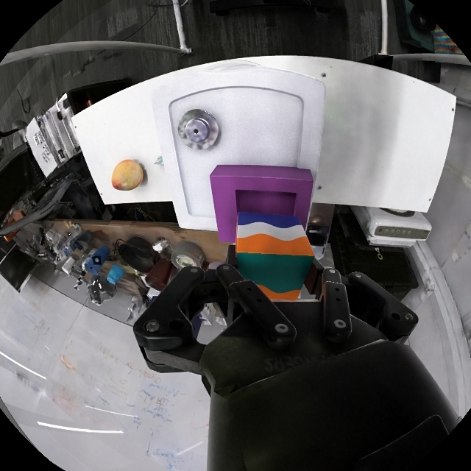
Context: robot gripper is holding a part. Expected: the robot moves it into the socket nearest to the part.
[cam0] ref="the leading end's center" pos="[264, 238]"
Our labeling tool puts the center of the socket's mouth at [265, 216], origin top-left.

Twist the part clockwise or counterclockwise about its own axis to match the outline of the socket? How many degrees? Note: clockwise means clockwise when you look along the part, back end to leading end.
Counterclockwise, 6.4 degrees

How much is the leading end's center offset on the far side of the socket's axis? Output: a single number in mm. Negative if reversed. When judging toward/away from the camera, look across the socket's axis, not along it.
+7

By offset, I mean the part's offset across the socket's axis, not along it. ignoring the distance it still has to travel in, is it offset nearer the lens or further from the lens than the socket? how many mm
further from the lens, 7 mm

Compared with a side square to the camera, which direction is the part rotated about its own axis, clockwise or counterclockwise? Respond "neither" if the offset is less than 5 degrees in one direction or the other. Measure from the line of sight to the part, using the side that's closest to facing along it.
Clockwise

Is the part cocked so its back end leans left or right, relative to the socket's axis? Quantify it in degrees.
Right, 9.4 degrees

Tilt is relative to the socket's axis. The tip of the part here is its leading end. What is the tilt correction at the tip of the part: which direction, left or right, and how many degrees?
Right, 9.4°

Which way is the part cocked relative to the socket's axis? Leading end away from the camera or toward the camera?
Away

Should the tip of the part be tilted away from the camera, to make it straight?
No

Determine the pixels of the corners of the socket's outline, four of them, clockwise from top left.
[235, 189], [298, 193], [291, 240], [238, 236]

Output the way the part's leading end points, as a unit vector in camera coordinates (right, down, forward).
[0.03, -0.58, 0.82]

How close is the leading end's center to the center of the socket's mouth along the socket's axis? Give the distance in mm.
27 mm

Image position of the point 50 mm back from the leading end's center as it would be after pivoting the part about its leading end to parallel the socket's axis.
[258, 279]

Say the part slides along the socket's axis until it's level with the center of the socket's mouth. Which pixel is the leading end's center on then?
[266, 221]
